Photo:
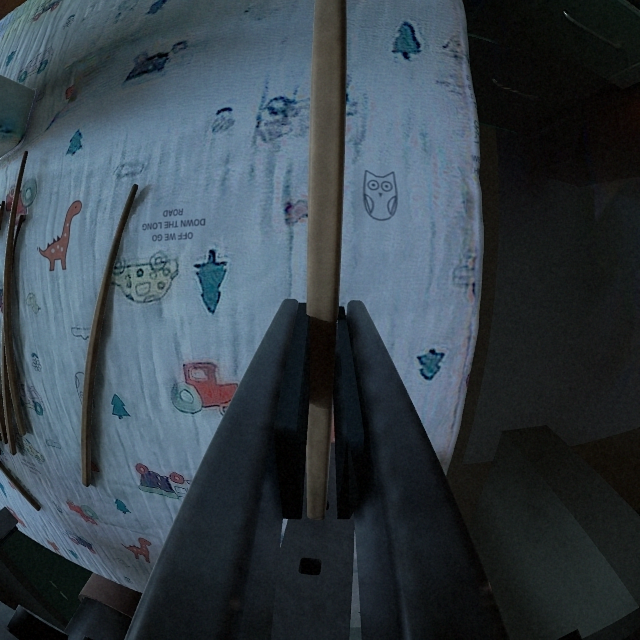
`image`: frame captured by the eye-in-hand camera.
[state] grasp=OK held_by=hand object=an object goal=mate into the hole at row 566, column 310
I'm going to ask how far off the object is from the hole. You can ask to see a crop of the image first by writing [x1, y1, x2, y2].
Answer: [230, 440, 410, 620]
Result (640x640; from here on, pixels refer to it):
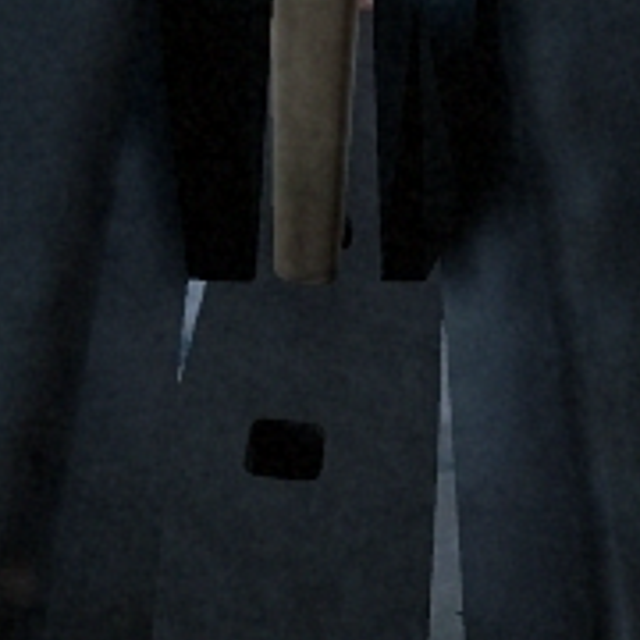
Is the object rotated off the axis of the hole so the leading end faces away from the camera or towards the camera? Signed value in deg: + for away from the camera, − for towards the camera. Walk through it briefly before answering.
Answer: Leading end at [308, 264]
30 mm back along its center line: [313, 109]
If it were straight, that would be at [314, 58]
The difference has a component of 44.8 px towards the camera
At about 6.51 px/mm, that's 44.8 / 6.51 = 6.9 mm
Its back end leans asin(6.9 / 30) = 13° that way, so its leading end points away from the camera
=> 13
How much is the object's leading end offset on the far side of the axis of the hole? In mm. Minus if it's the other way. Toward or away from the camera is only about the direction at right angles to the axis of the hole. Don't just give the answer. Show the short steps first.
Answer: Leading end at [308, 264], hole at [285, 449]
Gap along the axis ≈ 9.7 mm
Pushed straight in, it lands at [306, 318]
Its miss has a component of 131.4 px away from the camera
Scale that way ≈ 6.87 px/mm
Offset = 131.4 / 6.87 = 19.1 mm
=> 19.1
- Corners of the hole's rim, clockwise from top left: [252, 416], [328, 424], [319, 482], [240, 474]
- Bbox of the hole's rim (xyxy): [240, 416, 328, 482]
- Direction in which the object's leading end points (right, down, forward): [-0.02, 0.90, 0.43]
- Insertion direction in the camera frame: [-0.02, 0.98, 0.21]
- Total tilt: 13°
